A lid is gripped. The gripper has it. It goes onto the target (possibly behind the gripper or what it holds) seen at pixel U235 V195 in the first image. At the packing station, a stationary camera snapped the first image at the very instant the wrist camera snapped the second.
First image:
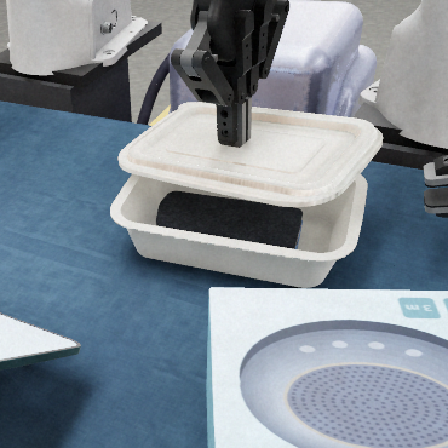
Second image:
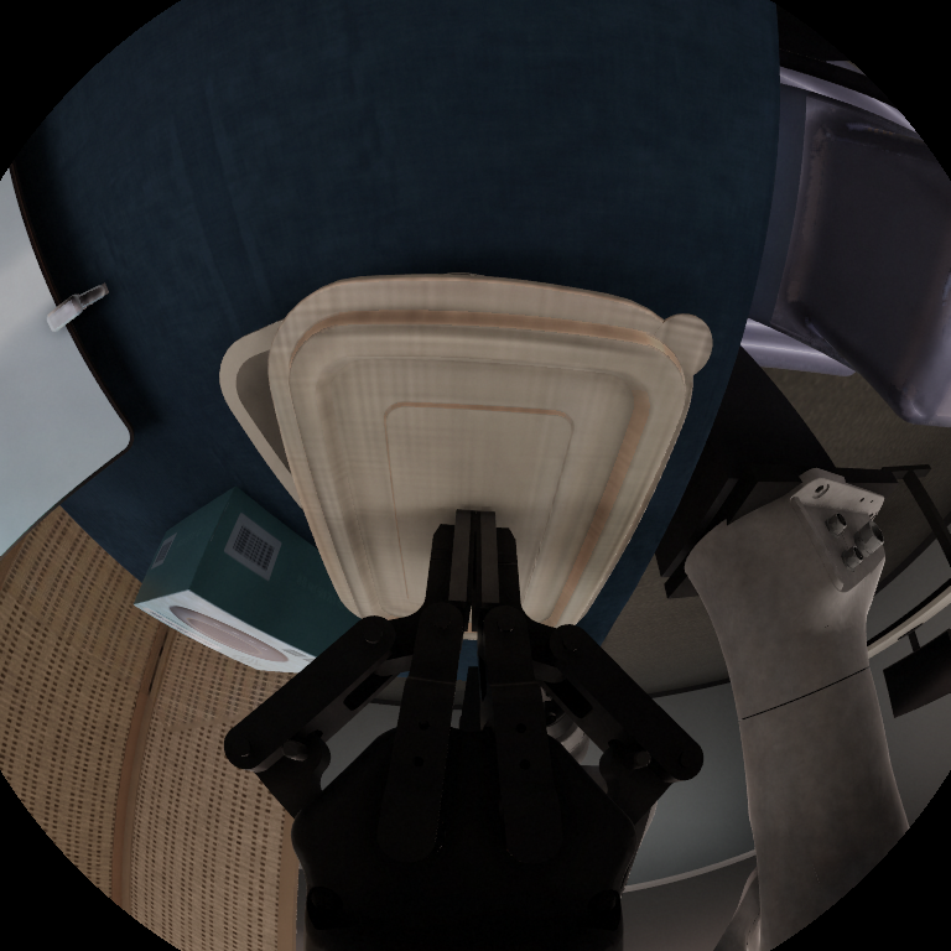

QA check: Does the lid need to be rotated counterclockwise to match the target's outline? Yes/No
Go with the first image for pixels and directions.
Yes

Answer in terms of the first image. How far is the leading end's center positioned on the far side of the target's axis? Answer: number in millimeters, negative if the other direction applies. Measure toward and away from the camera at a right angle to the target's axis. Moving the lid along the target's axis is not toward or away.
28.6

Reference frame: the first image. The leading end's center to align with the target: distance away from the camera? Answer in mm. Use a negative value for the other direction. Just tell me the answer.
-28.6

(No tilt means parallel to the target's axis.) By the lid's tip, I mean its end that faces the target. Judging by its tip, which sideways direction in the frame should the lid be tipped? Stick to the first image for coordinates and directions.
Left

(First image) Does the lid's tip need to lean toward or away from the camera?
It needs to lean away from the camera.
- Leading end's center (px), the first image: [241, 149]
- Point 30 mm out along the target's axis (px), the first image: [237, 162]
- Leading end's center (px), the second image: [468, 528]
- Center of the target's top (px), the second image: [411, 492]
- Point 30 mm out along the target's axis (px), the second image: [401, 548]
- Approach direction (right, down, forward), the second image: [0.03, -0.73, 0.68]
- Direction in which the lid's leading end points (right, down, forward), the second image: [0.03, -0.66, 0.75]
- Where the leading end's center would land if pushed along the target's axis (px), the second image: [471, 480]
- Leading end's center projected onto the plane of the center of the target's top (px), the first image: [240, 176]

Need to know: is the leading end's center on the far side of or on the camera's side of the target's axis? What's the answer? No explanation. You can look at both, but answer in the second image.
Camera's side

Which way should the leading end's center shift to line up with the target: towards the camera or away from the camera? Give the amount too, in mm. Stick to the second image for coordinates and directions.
Away, 13.2 mm
